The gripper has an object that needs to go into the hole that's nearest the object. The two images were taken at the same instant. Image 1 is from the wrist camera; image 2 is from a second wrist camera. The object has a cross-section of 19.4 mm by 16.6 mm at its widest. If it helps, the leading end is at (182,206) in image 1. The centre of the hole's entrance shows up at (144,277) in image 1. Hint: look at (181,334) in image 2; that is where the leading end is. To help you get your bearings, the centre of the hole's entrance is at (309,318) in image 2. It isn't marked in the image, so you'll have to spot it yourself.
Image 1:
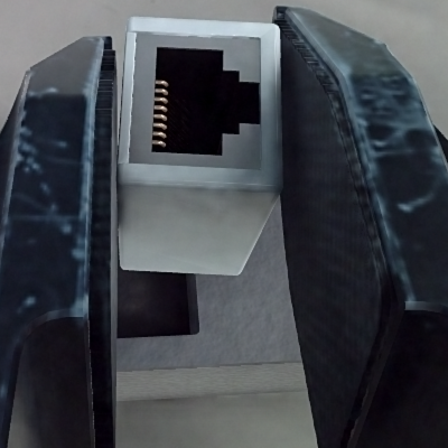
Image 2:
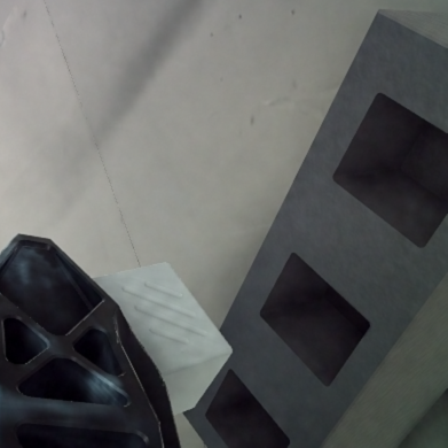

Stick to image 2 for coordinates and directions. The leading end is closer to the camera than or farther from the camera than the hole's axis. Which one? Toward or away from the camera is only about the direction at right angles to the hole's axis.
Closer

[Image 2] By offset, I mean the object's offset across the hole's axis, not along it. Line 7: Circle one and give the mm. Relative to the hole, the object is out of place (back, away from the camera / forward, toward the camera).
Forward, toward the camera, 3.4 mm

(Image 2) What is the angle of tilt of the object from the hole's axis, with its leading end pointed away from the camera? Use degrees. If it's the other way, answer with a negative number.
0

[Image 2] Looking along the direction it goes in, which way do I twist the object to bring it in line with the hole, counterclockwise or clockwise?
Twist it 6° counterclockwise.

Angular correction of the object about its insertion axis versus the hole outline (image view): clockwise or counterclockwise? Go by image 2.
counterclockwise
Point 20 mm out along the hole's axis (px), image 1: (146,244)
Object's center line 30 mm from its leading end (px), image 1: (198,117)
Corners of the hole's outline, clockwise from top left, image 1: (91,222), (191,218), (200,334), (94,339)
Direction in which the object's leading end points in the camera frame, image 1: [-0.02, 0.41, 0.91]
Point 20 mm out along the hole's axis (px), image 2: (236,340)
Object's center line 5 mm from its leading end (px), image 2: (158,340)
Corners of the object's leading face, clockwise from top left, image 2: (168,259), (236,350), (195,408), (137,320)
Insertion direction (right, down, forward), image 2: [0.85, -0.13, 0.51]
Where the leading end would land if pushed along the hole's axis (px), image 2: (315,296)
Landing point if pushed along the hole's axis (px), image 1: (171,268)

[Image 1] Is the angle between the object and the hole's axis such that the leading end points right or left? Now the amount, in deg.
0°
